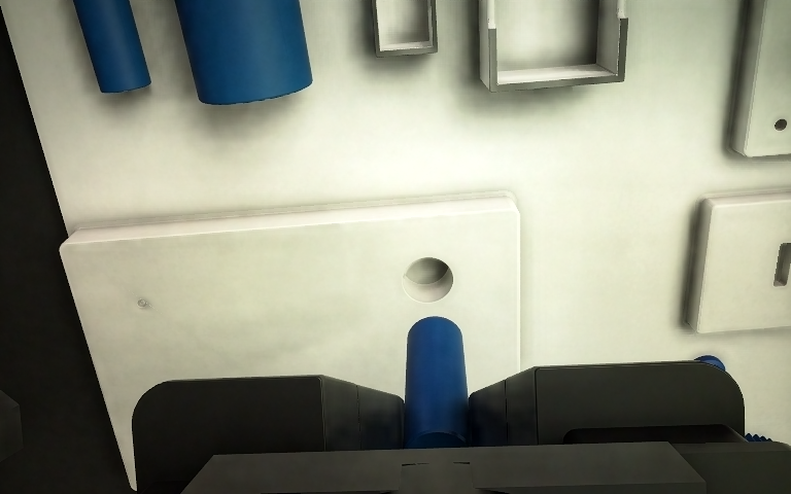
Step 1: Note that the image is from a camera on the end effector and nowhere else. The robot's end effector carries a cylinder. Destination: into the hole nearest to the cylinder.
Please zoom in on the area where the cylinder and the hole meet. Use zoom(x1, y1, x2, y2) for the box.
zoom(270, 204, 560, 494)
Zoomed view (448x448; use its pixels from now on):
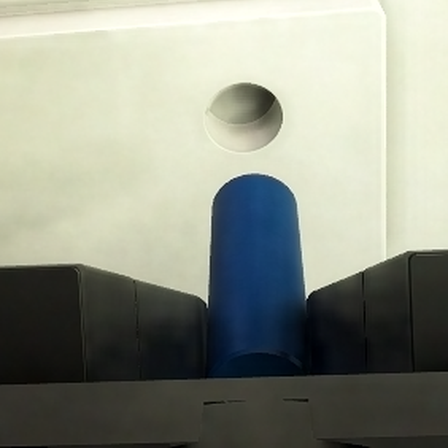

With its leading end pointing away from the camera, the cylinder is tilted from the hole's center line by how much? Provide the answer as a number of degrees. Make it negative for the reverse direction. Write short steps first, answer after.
Leading end at (254, 208)
30 mm back along its center line: (257, 310)
If it were straight, that would be at (269, 307)
The difference has a component of 1.9 px away from the camera
At about 5.03 px/mm, that's 1.9 / 5.03 = 0.4 mm
Its tail end leans asin(0.4 / 30) = 1° that way, so its leading end points towards the camera
Answer: -1

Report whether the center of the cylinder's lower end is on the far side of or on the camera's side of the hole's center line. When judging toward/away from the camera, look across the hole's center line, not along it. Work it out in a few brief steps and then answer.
Leading end at (254, 208), hole at (243, 118)
Gap along the axis ≈ 33.4 mm
Pushed straight in, it lands at (242, 127)
Its miss has a component of 8.3 px away from the camera
Scale that way ≈ 4.09 px/mm
Offset = 8.3 / 4.09 = 2.0 mm
Answer: far side

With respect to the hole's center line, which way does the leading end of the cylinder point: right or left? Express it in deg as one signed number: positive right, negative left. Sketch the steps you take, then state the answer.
Leading end at (254, 208)
30 mm back along its center line: (257, 310)
If it were straight, that would be at (269, 307)
The difference has a component of 12.2 px left
At about 6.16 px/mm, that's 12.2 / 6.16 = 2.0 mm
Its tail end leans asin(2.0 / 30) = 4° that way, so its leading end points right
Answer: 4
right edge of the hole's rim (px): (282, 113)
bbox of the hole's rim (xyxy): [205, 83, 281, 153]
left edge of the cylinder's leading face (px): (212, 213)
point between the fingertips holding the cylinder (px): (265, 324)
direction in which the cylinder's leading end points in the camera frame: [0.04, -0.43, 0.90]
